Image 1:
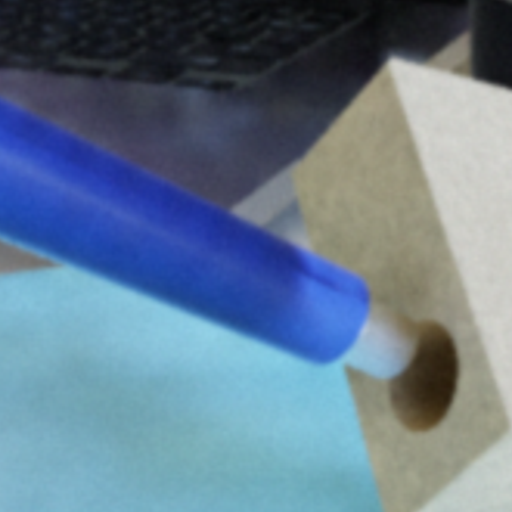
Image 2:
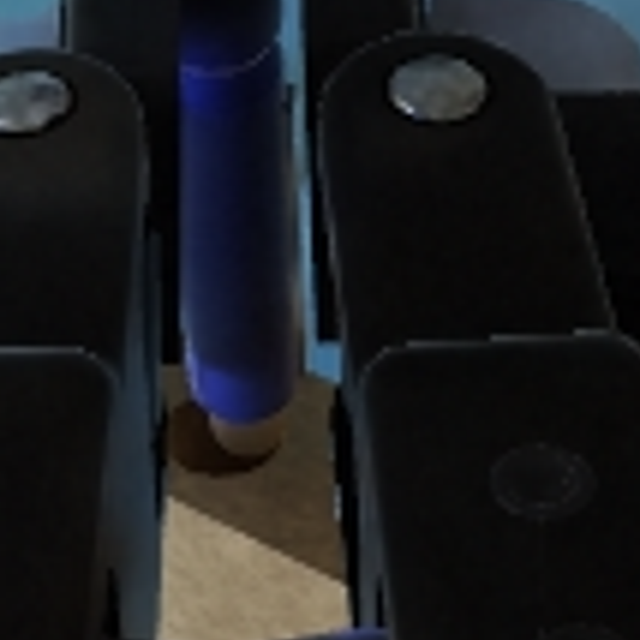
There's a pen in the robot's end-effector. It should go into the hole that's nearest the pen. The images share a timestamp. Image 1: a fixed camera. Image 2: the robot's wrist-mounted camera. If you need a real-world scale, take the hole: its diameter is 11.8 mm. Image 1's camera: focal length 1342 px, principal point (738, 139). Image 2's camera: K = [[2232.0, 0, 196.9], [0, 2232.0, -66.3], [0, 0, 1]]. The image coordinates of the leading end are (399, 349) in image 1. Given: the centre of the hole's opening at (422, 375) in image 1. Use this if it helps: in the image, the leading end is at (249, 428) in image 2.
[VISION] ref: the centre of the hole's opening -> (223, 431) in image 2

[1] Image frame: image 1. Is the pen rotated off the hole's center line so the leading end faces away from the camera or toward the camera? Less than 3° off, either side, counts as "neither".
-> Away
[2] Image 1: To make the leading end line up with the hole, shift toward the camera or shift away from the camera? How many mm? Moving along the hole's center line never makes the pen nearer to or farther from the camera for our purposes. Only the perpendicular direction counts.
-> 1.8 mm toward
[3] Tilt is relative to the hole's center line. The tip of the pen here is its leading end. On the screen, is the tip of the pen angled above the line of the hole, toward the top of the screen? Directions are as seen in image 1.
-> No
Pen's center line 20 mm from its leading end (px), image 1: (247, 282)
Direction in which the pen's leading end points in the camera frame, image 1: [0.53, 0.43, 0.73]
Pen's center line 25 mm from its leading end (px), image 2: (239, 278)
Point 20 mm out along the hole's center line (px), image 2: (212, 269)
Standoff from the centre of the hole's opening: 2.0 mm
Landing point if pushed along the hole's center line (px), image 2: (250, 444)
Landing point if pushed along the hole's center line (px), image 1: (414, 350)
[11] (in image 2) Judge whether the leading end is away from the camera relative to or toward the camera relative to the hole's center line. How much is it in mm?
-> 1.9 mm toward
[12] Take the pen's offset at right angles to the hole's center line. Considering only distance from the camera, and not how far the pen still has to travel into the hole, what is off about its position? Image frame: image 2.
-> It is too close to the camera
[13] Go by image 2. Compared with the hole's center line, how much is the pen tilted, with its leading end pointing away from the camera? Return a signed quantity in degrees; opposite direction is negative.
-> 16
